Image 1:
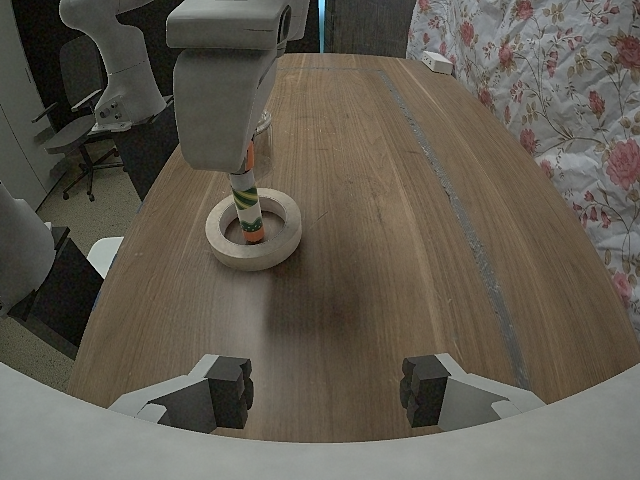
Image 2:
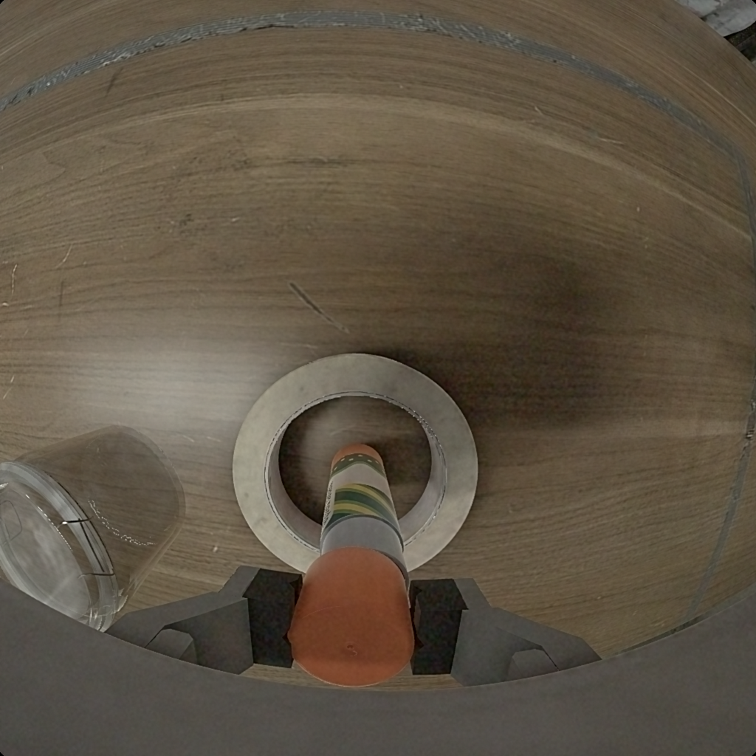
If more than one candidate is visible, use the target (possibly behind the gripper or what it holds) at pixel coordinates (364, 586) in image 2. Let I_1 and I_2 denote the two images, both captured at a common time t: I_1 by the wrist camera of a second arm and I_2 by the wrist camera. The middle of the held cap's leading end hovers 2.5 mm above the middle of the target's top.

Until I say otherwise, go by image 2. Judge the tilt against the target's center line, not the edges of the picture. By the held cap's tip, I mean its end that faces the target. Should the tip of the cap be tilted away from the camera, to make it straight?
No
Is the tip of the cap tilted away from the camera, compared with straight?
Yes
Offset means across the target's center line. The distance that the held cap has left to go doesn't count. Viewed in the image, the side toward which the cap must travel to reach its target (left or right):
Right
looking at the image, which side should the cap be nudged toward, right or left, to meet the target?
right
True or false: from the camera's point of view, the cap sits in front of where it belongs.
True
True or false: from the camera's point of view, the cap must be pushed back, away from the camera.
True
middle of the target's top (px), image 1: [239, 168]
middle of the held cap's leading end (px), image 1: [240, 164]
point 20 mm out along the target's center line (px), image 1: [236, 151]
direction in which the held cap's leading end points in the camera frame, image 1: [-0.10, 0.69, 0.72]
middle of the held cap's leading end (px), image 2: [354, 589]
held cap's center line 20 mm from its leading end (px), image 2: [351, 637]
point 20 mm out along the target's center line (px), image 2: [367, 637]
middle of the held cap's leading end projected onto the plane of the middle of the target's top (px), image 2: [354, 584]
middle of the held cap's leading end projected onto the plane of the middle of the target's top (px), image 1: [241, 166]
